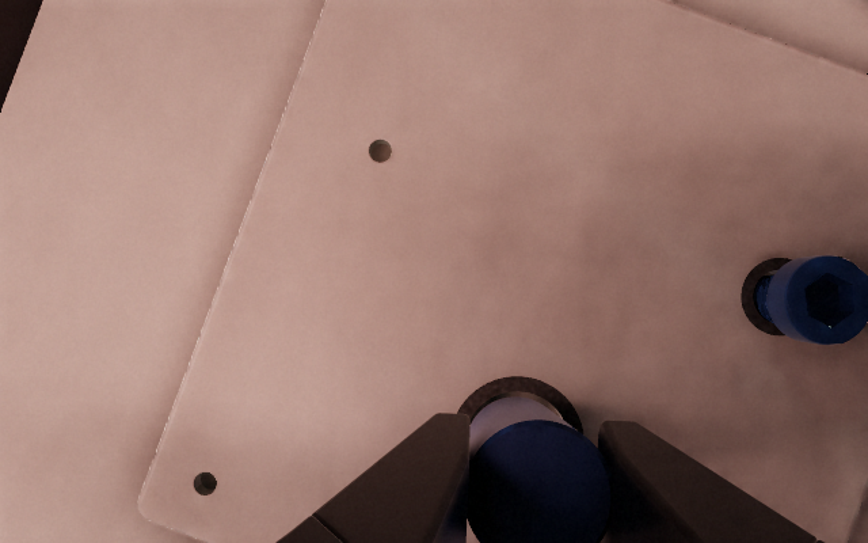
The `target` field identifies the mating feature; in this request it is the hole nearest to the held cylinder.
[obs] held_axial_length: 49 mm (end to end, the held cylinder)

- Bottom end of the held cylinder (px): [515, 446]
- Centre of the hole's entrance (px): [517, 444]
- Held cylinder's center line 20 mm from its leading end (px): [523, 462]
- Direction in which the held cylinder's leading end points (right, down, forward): [0.04, 0.09, 1.00]
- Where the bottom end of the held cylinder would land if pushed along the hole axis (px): [514, 443]

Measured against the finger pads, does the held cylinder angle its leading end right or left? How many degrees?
0 deg

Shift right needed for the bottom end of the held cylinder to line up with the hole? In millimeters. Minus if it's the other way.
0.5

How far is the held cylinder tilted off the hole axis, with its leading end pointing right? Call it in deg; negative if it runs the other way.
1

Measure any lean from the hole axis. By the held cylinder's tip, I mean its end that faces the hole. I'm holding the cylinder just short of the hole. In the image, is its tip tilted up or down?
Down
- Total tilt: 4 deg
